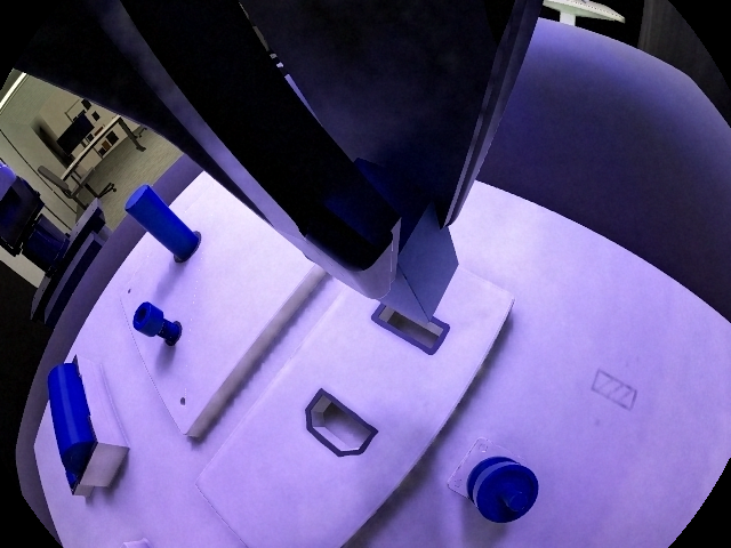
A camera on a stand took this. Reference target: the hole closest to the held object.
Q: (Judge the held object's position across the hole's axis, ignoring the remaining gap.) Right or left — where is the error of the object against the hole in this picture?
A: Left

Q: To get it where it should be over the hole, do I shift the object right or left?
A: right

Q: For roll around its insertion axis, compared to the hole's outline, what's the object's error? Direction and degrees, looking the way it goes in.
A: Counterclockwise 5°

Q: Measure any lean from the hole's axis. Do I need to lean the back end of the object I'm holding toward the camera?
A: No.

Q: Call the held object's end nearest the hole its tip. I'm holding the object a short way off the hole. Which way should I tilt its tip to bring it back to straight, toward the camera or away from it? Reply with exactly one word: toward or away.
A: toward

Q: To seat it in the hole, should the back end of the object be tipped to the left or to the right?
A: left

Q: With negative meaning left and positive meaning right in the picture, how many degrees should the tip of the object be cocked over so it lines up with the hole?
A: 6°

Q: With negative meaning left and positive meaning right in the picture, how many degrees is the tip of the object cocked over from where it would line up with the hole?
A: -6°

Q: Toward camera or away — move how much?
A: 4.1 mm away from the camera.
